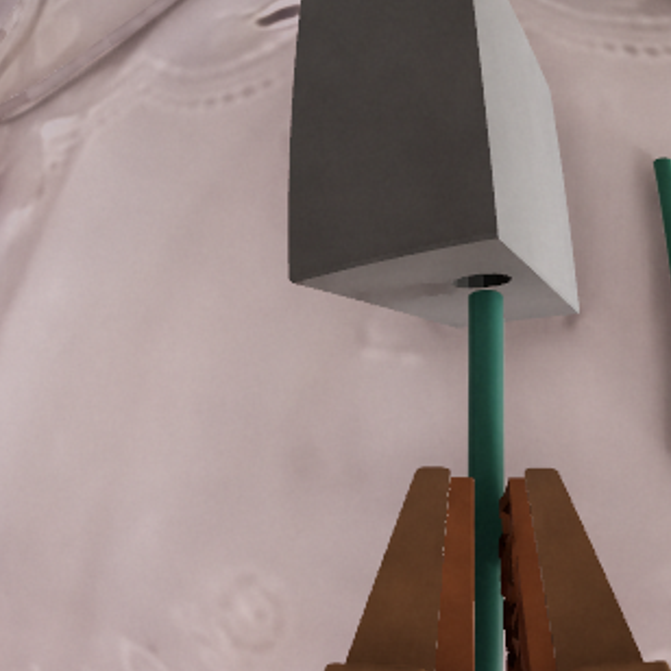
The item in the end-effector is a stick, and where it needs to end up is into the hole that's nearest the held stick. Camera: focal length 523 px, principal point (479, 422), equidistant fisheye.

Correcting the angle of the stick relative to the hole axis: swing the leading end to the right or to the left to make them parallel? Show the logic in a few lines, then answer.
Leading end at (485, 294)
50 mm back along its center line: (485, 651)
If it were straight, that would be at (512, 634)
The difference has a component of 27.3 px to the left
At about 6.93 px/mm, that's 27.3 / 6.93 = 3.9 mm
Its tail end leans asin(3.9 / 50) = 4° that way, so its leading end points to the right
=> Left

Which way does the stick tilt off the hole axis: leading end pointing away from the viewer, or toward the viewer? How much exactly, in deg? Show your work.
If it were straight, the stick would be seen about 78° from end-on
It's seen about 71° from end-on
Its tail end leans 78 - 71 = 7° toward the viewer, so its leading end points away from the viewer
=> 7 degrees away

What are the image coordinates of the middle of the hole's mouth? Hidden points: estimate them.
(481, 281)

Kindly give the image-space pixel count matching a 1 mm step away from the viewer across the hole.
1.6

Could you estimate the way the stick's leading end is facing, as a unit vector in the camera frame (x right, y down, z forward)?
[0.00, -1.00, 0.08]

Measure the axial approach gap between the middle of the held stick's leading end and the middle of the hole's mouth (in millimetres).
1.9

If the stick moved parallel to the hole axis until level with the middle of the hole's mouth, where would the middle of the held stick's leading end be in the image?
(484, 281)
